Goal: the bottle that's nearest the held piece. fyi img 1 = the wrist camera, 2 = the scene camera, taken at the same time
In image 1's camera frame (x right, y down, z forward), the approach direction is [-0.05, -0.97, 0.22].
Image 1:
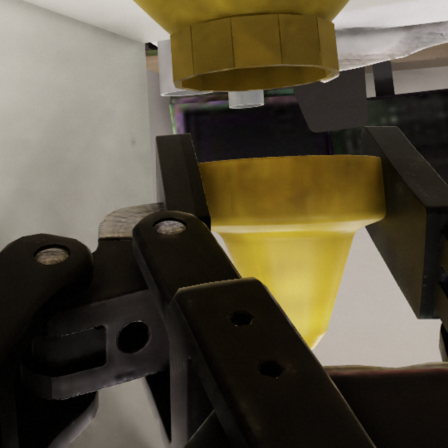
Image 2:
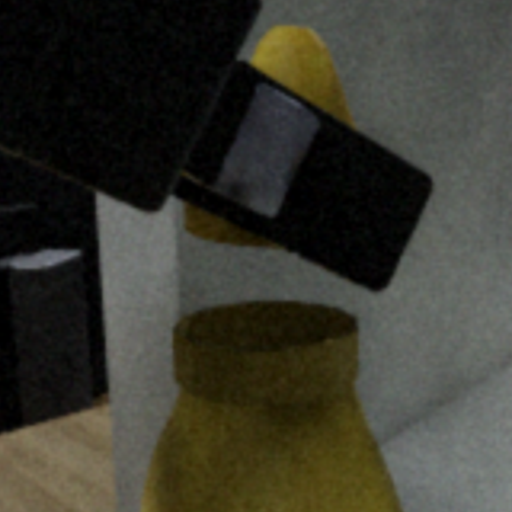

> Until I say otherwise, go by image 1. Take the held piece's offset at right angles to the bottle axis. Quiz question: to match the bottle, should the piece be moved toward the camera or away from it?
Toward it
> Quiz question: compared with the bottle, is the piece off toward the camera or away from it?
Away from it
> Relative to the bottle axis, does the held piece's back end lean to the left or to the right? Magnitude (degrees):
Left, 1°
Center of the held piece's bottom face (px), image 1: x=281, y=162
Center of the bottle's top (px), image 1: x=254, y=79
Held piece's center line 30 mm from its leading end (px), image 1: x=293, y=319
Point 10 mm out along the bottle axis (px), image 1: x=258, y=130
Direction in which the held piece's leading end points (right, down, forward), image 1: [-0.03, -0.97, 0.22]
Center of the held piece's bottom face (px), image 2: x=293, y=228
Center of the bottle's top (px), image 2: x=268, y=322
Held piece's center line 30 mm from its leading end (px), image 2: x=293, y=59
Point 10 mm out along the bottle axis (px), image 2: x=267, y=268
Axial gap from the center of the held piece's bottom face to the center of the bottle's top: 16 mm
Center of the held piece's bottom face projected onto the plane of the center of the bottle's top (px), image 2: x=294, y=311
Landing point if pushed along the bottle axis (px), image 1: x=274, y=83
